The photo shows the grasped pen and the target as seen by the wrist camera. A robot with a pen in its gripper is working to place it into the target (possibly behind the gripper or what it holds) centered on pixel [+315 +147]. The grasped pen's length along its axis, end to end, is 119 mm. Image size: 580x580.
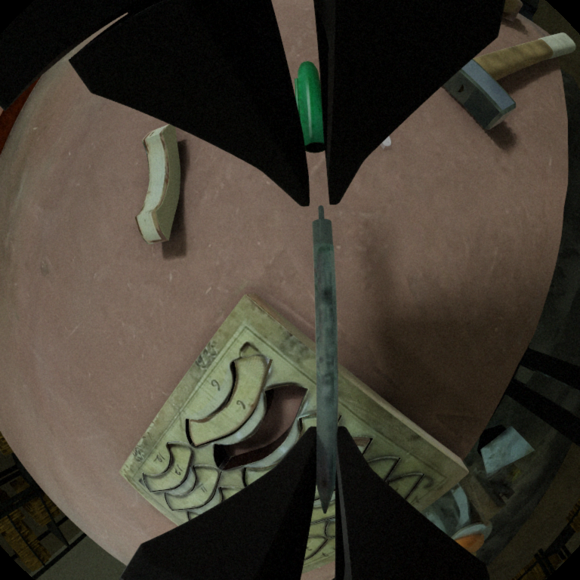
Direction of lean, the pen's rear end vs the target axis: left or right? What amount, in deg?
0°
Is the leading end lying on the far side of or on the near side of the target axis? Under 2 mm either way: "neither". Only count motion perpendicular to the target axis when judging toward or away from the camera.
far side
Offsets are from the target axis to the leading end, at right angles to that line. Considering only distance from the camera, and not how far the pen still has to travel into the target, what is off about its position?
It is too far from the camera
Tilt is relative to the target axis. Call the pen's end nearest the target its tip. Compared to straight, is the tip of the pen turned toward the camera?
No
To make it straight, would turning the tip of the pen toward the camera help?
Yes
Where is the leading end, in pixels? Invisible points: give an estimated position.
(320, 205)
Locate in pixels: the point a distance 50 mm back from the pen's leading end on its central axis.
(326, 342)
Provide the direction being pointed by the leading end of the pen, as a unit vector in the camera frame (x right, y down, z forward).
[-0.02, -0.99, 0.16]
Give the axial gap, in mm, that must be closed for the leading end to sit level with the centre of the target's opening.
21.0 mm
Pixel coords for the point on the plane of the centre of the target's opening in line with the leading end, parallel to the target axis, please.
(317, 156)
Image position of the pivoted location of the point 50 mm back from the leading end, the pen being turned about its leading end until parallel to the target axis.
(326, 339)
